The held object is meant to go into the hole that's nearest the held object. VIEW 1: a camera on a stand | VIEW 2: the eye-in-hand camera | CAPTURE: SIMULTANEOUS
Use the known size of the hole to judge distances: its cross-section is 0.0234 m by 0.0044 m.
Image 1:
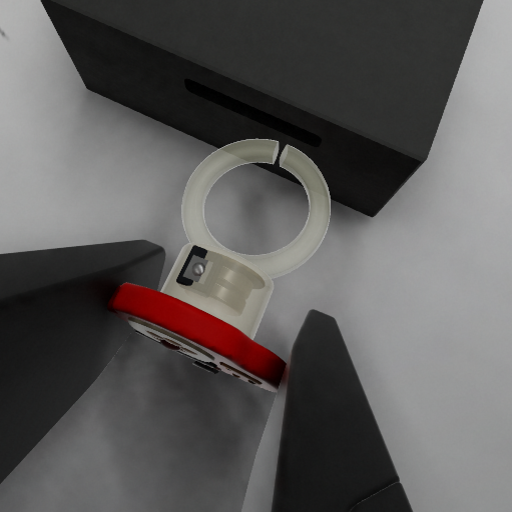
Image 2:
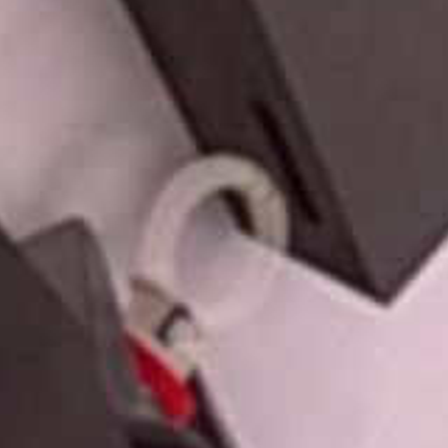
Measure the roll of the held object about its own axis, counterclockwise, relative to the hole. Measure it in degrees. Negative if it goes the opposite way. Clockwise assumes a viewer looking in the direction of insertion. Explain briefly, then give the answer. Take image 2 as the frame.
Across its leading end, its midline runs from (247, 152) to (285, 210)
Matched to the hole, that would run from (251, 154) to (281, 209)
So it's rolled about 8° counterclockwise
Final answer: 8
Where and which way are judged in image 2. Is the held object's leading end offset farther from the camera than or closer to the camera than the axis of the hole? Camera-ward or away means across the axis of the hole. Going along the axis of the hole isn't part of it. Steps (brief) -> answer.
Image 2: leading end at (266, 182), hole at (287, 163)
Image 1: leading end at (283, 146), hole at (251, 113)
Let g be the gap along the axis, d the offset away from image 2's camera, and s the offset to the right in image 2
s ≈ -0.2 mm
In image 2 it looks 3.6 mm out along the axis: 0.93 g + 0.37 d = 3.6
In image 1 it looks 7.1 mm across the axis (right is positive): 0.84 d + 0.54 s = 7.1
Solving: g = 0.5 mm, d = 8.6 mm
Final answer: farther
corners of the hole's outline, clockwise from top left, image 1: (183, 76), (322, 137), (318, 149), (186, 90)
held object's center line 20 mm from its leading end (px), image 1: (233, 256)
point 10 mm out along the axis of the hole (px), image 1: (222, 167)
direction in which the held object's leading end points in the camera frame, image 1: [0.37, -0.80, 0.47]
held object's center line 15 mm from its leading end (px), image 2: (199, 267)
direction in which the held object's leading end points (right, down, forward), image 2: [0.57, -0.74, 0.36]
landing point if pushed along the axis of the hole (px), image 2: (268, 180)
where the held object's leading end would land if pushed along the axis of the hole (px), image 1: (284, 144)
